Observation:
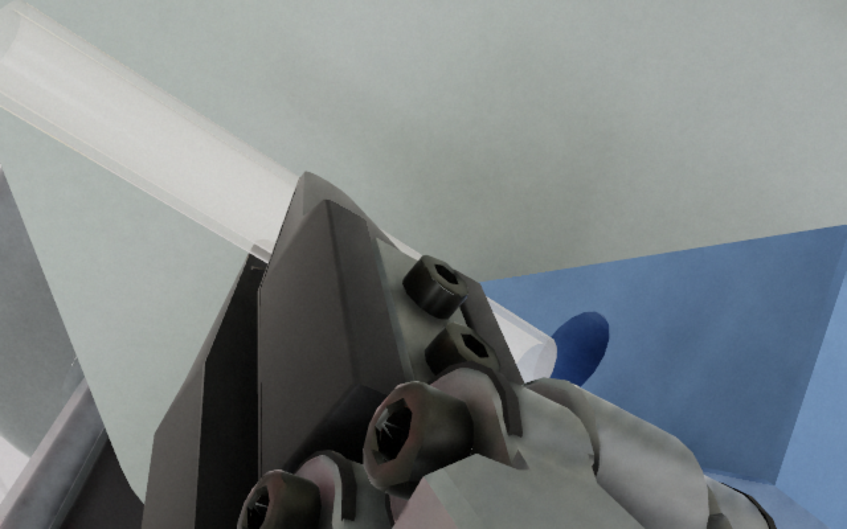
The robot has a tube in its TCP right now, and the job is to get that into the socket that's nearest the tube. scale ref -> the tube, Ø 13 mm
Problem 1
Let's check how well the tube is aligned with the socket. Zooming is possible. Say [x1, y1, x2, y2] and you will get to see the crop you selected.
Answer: [350, 249, 630, 529]
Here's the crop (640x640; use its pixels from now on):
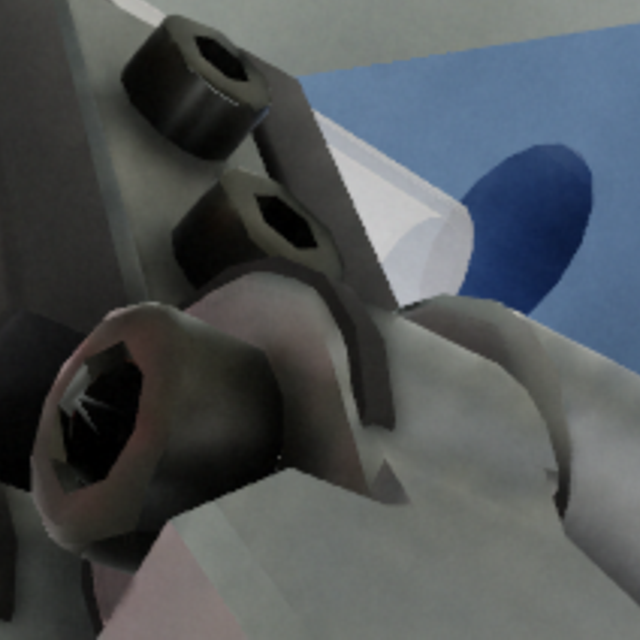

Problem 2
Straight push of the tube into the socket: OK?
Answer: Not yet. Swing the tube's back end 4° up in the image, pivoting on its leading end. Move the tube 6 mm up in the image and 4 mm away from the camera. Then push it straight in.

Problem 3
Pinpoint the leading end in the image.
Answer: [411, 278]

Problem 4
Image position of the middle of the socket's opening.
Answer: [502, 242]

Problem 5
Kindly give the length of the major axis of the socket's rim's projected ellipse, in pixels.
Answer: 235 px

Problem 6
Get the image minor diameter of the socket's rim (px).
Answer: 126 px

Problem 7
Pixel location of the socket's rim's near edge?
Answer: [560, 280]

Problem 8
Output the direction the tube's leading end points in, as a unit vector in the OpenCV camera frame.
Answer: [0.81, 0.51, 0.30]

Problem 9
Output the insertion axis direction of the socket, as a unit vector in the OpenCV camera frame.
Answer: [0.77, 0.56, 0.31]

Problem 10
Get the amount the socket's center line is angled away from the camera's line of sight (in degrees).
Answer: 58°

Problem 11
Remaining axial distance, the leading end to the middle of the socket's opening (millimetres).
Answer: 7 mm

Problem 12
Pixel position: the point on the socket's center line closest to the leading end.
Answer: [436, 192]

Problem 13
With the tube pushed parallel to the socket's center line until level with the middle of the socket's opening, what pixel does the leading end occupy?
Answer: [480, 328]
